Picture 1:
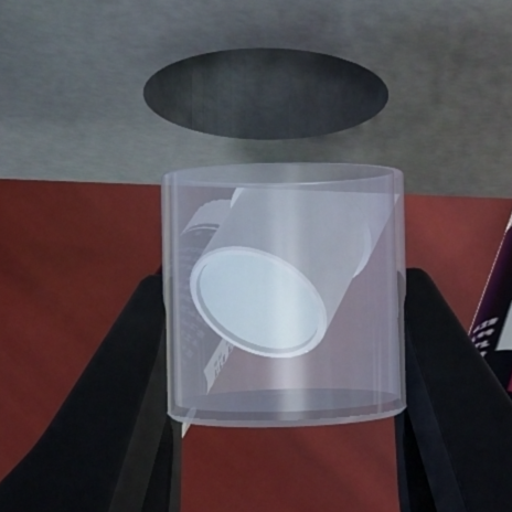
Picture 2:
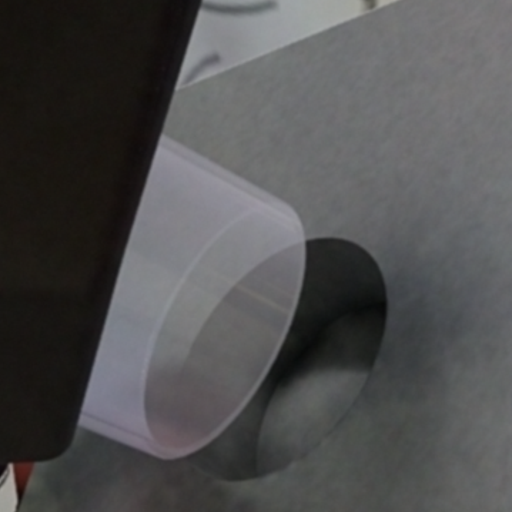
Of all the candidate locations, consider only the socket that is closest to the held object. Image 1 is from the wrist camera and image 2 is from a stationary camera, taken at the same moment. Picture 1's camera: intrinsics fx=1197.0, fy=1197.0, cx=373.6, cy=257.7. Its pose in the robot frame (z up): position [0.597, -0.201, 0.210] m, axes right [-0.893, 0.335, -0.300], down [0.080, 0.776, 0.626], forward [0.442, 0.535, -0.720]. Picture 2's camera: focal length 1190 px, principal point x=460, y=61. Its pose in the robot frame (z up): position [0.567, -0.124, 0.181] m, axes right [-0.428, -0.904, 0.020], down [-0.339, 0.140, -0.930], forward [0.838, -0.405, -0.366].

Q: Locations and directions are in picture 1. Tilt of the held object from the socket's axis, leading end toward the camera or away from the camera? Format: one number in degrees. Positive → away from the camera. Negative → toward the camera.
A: -13.2

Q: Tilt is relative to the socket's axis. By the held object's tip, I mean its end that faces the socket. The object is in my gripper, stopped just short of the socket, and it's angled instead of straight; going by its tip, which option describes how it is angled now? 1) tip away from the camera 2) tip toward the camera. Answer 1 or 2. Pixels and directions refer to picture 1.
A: 2

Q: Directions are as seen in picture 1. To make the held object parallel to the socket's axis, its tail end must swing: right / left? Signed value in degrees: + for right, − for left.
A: -0.8

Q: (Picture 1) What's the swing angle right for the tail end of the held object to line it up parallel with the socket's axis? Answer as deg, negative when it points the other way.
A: -0.8
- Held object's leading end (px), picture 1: x=283, y=174
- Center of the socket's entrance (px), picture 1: x=267, y=98
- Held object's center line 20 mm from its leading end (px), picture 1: x=287, y=366
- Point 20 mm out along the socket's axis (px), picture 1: x=267, y=282
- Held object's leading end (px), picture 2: x=219, y=323
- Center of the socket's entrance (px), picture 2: x=277, y=351
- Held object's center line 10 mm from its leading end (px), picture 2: x=126, y=279
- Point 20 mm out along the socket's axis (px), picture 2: x=135, y=243
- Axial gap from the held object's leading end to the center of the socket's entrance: 8.4 mm
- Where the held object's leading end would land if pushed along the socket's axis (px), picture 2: x=276, y=366
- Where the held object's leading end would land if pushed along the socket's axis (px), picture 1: x=282, y=98
